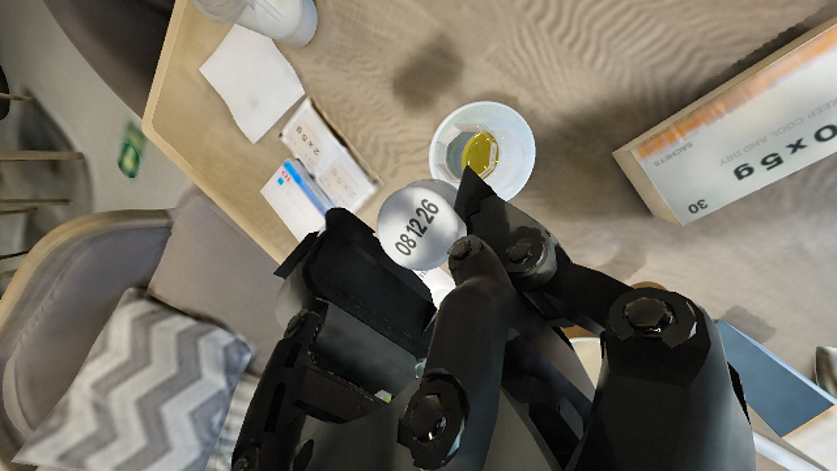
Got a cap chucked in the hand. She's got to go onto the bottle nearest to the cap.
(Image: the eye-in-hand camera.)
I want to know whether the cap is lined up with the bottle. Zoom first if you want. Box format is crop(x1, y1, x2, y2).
crop(280, 80, 550, 350)
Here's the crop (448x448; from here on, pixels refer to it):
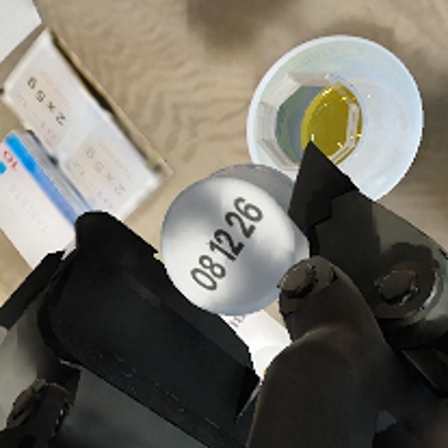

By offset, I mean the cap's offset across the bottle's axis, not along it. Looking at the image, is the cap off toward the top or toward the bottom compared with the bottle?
It's off toward the bottom of the image.

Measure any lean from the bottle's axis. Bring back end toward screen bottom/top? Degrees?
Toward screen top, 3°

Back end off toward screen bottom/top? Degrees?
Toward screen bottom, 3°
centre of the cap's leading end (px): (251, 228)
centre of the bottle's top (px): (304, 123)
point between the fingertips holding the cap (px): (251, 225)
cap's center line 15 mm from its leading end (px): (231, 243)
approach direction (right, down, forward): [0.31, -0.22, 0.93]
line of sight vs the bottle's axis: 10°
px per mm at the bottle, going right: 3.9
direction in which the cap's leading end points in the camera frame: [0.33, -0.27, 0.90]
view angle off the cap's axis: 21°

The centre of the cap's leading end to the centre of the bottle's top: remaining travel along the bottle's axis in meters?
Can't tell exactly when looking along the axis: roughly 0.006 to 0.020 m. A look from the side would settle it.
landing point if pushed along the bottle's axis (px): (267, 218)
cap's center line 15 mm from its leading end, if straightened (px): (233, 239)
